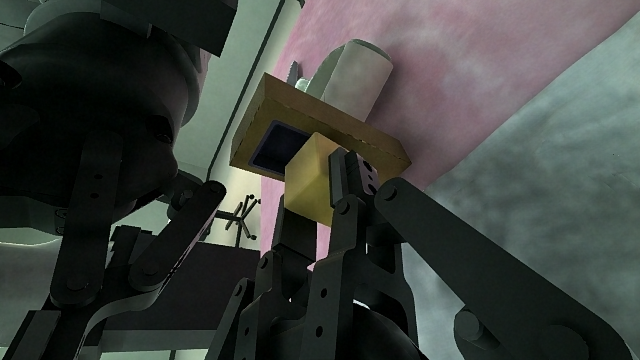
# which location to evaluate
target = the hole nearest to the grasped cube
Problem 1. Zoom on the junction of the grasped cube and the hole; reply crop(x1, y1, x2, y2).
crop(230, 50, 430, 250)
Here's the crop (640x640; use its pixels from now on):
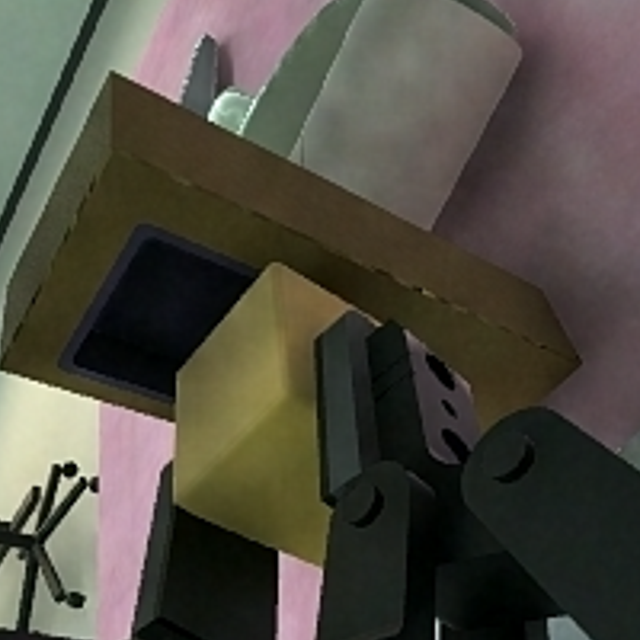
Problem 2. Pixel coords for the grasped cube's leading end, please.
[293, 357]
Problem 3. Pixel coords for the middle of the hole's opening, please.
[190, 333]
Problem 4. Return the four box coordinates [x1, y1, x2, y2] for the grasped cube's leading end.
[173, 254, 415, 441]
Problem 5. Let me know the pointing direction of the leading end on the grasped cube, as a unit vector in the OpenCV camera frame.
[-0.05, -0.69, 0.72]
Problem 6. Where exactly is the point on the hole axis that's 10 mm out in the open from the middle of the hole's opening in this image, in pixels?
[193, 371]
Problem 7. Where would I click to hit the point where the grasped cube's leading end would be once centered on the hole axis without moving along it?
[192, 356]
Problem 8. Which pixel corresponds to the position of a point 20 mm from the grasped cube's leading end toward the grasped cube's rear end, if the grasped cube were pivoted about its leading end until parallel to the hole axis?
[311, 438]
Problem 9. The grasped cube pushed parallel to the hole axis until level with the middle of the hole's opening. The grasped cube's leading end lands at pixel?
[288, 334]
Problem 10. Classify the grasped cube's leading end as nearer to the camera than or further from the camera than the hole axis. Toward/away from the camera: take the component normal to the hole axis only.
further
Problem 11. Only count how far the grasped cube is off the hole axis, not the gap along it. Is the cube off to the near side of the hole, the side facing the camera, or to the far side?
far
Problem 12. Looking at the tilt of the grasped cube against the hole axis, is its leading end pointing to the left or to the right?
right
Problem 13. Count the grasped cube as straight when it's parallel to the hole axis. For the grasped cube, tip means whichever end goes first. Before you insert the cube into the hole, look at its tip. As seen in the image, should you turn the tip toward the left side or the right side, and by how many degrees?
The left side, 5.1 degrees
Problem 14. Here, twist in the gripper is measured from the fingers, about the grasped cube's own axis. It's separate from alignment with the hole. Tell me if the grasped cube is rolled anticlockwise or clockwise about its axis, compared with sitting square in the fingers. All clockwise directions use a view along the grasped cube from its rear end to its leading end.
anticlockwise
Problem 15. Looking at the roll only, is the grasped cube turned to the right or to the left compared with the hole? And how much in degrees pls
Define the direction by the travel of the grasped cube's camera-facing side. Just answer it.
right, 4.3°
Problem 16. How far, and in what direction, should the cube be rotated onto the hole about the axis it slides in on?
4.3 degrees counterclockwise
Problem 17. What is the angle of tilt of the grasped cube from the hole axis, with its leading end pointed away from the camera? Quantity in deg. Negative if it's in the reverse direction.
4.1
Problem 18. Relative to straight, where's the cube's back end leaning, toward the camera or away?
It's leaning toward the camera.
